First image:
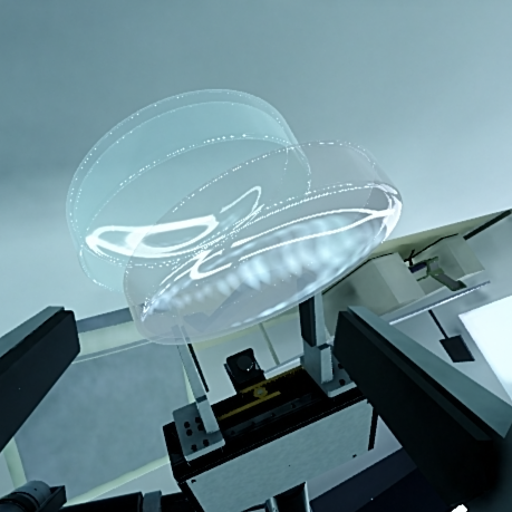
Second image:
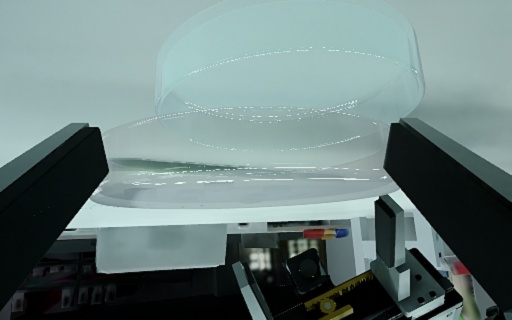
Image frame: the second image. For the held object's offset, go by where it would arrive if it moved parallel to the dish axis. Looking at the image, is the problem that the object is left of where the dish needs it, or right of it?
It's left of it.

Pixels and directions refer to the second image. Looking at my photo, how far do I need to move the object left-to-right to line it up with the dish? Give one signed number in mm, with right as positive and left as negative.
+16.0 mm

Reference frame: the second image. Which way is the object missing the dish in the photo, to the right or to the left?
It's missing it to the left.

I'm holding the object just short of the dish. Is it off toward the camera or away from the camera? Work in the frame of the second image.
It's off toward the camera.

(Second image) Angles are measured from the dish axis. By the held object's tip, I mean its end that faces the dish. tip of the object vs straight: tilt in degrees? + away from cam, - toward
-2°

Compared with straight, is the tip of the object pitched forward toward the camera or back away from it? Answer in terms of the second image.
The tip is pitched forward toward the camera.

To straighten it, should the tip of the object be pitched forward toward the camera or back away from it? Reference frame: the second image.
The tip should be pitched back away from the camera.
